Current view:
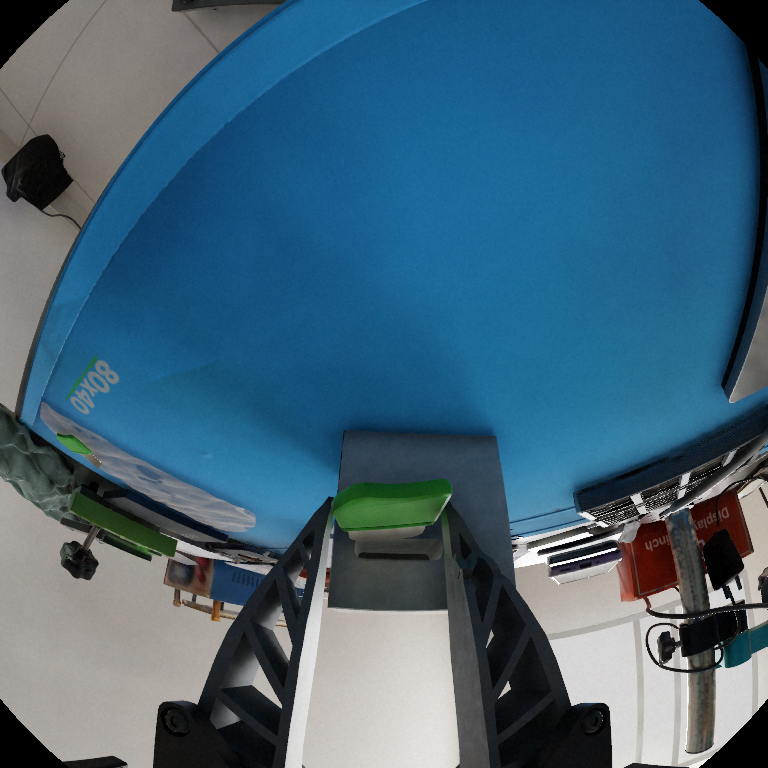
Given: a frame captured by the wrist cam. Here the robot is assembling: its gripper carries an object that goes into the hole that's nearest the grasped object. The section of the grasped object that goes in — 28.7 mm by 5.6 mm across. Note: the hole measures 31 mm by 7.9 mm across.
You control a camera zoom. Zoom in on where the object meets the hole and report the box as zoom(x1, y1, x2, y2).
zoom(250, 440, 450, 640)
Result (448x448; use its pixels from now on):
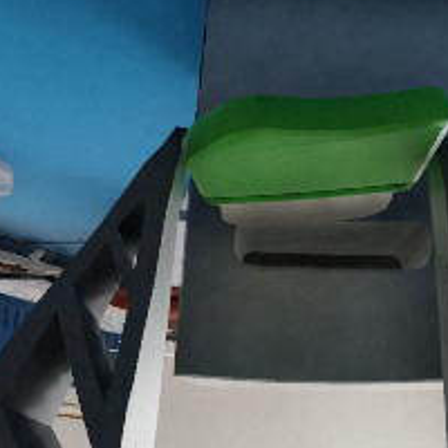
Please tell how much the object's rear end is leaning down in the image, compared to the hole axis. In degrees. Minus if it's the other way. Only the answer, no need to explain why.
0
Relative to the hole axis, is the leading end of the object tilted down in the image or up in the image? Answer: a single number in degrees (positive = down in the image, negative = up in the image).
0
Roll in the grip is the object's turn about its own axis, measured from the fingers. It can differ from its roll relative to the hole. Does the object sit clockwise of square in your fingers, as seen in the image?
No
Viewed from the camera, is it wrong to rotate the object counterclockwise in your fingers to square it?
Yes
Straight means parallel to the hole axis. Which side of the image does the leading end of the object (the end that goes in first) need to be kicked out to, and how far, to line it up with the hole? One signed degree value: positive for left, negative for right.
2°
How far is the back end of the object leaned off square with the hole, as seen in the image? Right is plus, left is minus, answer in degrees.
-2°
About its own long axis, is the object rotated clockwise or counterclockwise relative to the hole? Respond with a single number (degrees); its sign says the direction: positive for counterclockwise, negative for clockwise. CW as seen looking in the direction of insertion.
6
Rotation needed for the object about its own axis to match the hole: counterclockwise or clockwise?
clockwise
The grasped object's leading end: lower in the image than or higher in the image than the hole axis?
higher
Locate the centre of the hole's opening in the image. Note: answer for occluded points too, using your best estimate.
(334, 244)
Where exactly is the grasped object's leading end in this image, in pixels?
(304, 222)
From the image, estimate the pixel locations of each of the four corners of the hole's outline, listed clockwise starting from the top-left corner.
(236, 216), (430, 221), (432, 268), (233, 264)
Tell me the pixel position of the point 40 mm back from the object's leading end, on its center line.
(313, 135)
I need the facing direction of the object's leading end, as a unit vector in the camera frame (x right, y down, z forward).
[-0.02, 0.64, 0.77]
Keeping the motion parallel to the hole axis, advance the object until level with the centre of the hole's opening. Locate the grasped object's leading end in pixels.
(304, 223)
